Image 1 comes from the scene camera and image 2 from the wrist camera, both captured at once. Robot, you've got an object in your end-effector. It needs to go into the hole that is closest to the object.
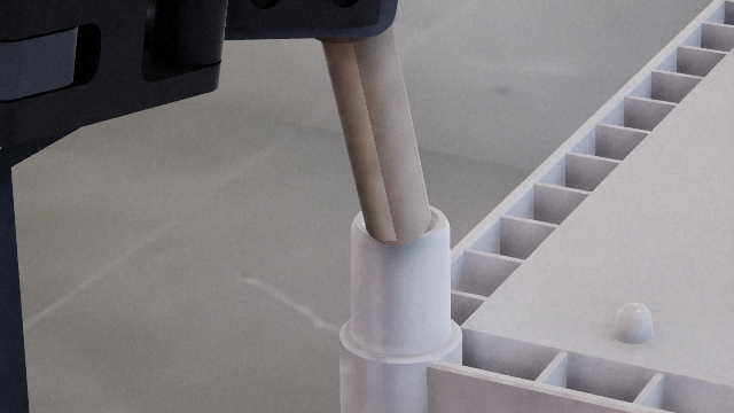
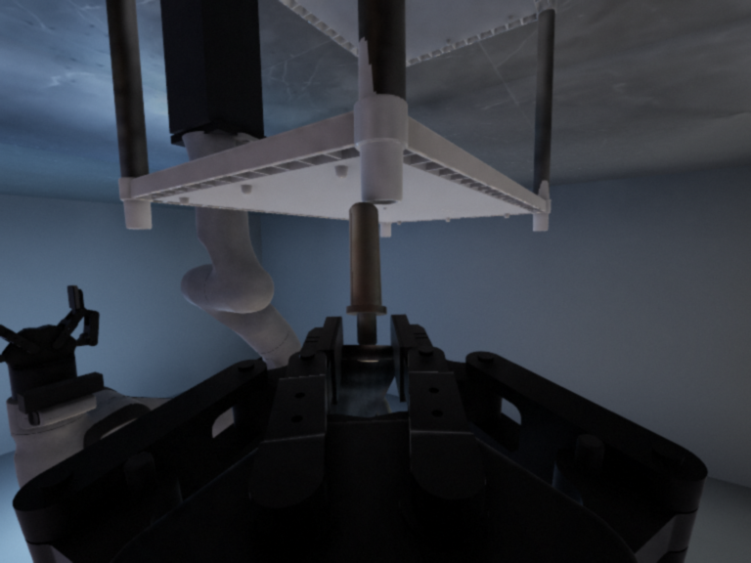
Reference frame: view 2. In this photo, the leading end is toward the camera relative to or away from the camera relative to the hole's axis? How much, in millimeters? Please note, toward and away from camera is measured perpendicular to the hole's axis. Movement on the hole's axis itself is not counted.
toward, 5 mm
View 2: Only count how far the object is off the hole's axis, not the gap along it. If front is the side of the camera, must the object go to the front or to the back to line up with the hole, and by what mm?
To the back, 5 mm.
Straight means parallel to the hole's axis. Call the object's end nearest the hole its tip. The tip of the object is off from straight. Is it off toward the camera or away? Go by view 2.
away
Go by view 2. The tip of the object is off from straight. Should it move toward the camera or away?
toward
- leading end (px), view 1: (399,232)
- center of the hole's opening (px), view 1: (400,220)
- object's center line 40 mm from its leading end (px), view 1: (361,59)
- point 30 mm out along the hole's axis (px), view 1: (400,83)
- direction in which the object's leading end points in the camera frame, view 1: [0.19, 0.84, 0.52]
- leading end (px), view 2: (363,205)
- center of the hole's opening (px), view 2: (382,202)
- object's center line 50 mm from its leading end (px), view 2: (362,311)
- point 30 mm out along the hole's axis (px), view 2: (382,263)
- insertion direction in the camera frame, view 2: [-0.02, -1.00, -0.10]
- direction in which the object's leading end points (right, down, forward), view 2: [0.00, -0.99, 0.13]
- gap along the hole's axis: 2 mm
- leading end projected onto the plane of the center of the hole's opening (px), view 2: (363,201)
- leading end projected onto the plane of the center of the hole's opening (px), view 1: (399,241)
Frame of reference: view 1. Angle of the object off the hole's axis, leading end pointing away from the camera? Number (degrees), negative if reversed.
7
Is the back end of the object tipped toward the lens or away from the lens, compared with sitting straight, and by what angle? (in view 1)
Toward the lens, 7°
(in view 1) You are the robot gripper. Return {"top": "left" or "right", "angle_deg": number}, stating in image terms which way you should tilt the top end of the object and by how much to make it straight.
{"top": "right", "angle_deg": 11}
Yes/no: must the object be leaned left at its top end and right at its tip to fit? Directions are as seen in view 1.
no
